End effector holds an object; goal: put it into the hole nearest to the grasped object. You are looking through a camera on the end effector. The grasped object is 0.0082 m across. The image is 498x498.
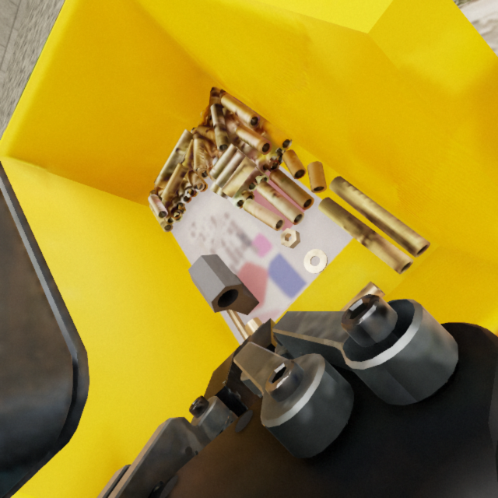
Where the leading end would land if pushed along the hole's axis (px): [235, 302]

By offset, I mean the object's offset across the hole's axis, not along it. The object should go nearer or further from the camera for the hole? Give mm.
Nearer, 8 mm.

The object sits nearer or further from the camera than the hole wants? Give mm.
Further, 8 mm.
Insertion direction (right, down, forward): [-0.56, -0.58, 0.60]
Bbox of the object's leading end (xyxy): [244, 317, 258, 328]
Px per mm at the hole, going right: 2.0
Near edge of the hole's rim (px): [223, 293]

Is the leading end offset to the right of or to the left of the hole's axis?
Right

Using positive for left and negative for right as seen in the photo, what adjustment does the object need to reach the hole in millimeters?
+2 mm
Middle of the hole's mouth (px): [228, 298]
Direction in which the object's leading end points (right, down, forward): [-0.57, -0.64, 0.52]
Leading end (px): [251, 323]
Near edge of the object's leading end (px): [249, 320]
